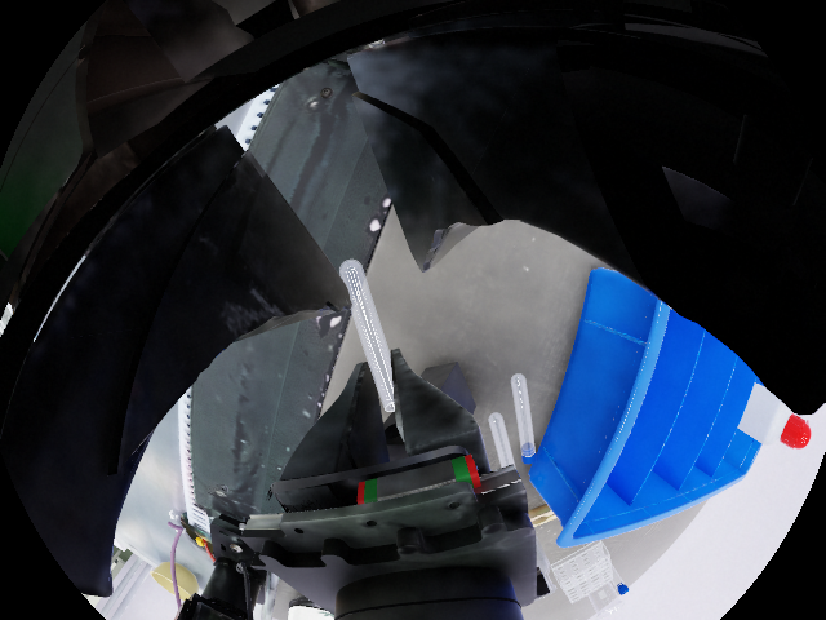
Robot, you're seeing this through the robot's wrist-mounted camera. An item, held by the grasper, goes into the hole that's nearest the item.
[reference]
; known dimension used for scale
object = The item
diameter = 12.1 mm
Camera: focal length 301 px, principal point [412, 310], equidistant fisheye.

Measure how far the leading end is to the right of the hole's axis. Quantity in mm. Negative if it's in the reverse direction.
6.6
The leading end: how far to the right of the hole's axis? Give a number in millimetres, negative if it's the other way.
6.6
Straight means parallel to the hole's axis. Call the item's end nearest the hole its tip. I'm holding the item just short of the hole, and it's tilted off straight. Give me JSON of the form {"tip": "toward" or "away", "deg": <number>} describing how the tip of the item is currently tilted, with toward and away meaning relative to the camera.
{"tip": "toward", "deg": 3}
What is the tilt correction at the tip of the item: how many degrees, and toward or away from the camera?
3° away from the camera
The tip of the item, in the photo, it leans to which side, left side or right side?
left
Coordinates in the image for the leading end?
[395, 406]
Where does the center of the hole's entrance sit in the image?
[394, 430]
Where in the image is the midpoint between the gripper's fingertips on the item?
[389, 378]
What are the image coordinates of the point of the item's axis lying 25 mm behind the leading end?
[380, 361]
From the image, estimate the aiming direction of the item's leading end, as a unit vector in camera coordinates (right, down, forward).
[0.29, 0.95, 0.09]
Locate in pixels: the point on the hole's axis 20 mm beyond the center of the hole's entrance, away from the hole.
[377, 399]
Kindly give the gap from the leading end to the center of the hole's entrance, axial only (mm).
11.0
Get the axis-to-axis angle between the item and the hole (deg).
9
